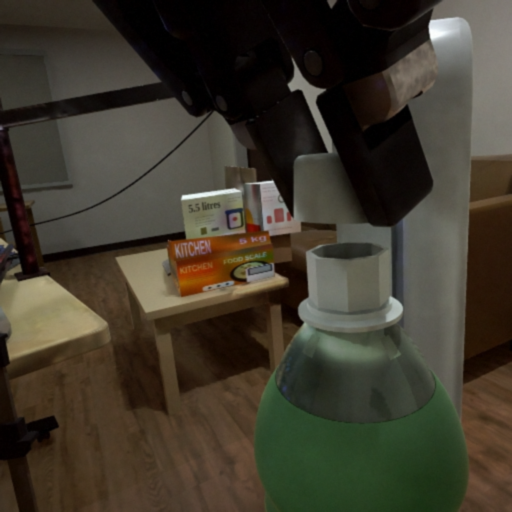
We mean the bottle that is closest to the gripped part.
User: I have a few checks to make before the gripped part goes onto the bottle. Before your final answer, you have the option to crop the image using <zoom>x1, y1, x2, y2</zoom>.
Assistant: <zoom>290, 120, 440, 270</zoom>
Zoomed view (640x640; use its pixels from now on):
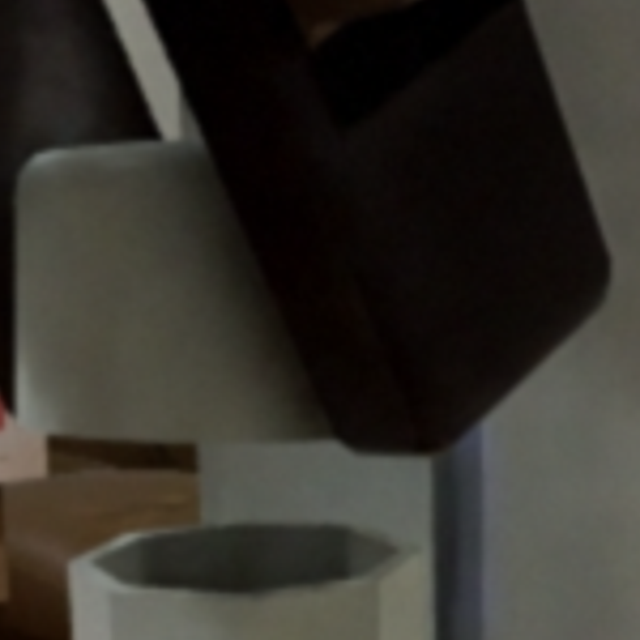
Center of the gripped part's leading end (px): [223, 421]
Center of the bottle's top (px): [241, 553]
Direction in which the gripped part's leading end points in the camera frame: [0.02, 0.98, 0.19]
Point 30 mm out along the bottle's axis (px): [226, 121]
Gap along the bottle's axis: 9.1 mm
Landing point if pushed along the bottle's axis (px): [228, 542]
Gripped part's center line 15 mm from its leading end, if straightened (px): [216, 210]

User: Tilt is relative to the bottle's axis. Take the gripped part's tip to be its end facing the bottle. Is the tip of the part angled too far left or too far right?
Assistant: Too far left

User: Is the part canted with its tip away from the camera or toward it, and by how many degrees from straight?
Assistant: Tip toward the camera, 3.9°

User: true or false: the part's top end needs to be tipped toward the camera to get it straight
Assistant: true

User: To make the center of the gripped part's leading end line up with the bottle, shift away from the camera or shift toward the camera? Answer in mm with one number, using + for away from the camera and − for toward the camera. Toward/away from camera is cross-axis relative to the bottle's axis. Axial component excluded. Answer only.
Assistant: -3.7

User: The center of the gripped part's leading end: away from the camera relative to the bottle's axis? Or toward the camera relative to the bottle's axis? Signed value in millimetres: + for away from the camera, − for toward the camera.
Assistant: +3.7
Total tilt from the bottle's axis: 5.0°
